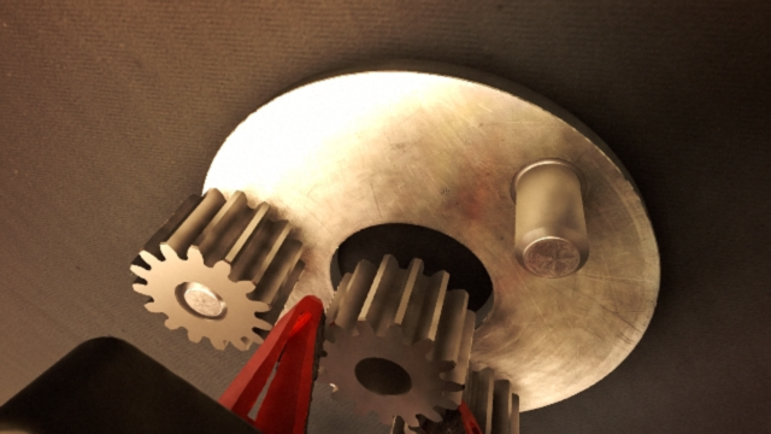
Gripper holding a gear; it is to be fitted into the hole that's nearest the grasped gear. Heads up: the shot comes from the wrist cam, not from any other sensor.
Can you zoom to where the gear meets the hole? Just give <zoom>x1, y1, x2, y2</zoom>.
<zoom>280, 114, 600, 434</zoom>
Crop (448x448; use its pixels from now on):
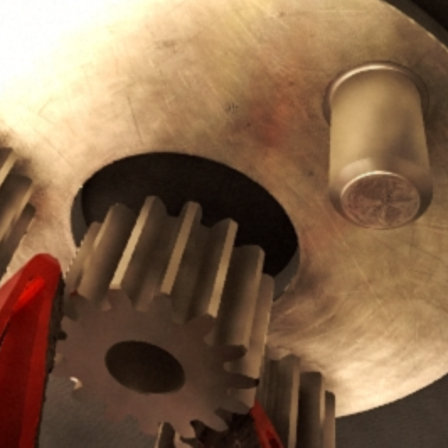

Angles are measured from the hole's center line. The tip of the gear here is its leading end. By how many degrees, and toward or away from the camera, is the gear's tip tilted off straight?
2.7 degrees, away from the camera.

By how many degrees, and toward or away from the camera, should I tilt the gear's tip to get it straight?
2.7 degrees, toward the camera.

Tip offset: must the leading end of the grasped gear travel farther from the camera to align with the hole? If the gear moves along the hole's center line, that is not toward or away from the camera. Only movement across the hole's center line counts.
no

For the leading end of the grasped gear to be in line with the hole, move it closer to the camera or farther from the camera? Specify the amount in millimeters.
3.2 mm closer

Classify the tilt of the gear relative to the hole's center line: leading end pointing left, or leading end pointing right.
right

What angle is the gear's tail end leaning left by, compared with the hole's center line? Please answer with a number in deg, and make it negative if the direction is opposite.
2.5
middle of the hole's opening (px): [181, 244]
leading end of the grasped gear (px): [175, 272]
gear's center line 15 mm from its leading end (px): [158, 325]
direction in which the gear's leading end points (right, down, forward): [0.26, -0.55, 0.79]
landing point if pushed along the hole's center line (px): [180, 254]
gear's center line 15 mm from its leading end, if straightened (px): [161, 328]
